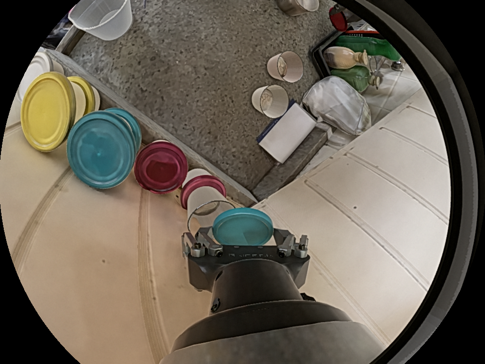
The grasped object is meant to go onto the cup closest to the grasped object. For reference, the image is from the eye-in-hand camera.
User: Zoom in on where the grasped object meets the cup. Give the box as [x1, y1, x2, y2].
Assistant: [140, 160, 280, 300]
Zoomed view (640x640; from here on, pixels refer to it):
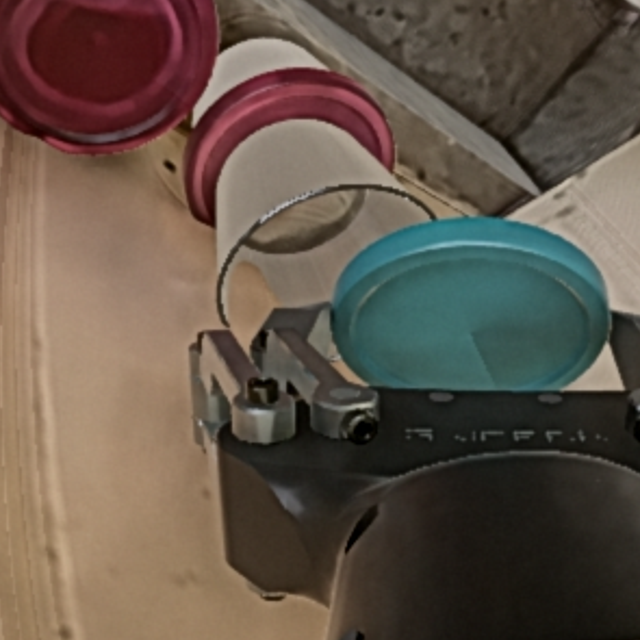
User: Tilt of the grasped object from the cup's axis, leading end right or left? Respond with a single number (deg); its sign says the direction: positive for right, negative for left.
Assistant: 23.8
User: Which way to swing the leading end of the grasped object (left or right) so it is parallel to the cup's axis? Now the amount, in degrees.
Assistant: left, 23.8°
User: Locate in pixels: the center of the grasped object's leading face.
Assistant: (470, 316)
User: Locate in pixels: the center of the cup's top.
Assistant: (336, 284)
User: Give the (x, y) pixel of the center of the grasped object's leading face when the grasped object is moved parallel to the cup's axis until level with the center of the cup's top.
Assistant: (427, 247)
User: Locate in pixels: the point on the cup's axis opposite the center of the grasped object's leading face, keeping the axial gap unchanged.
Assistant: (371, 358)
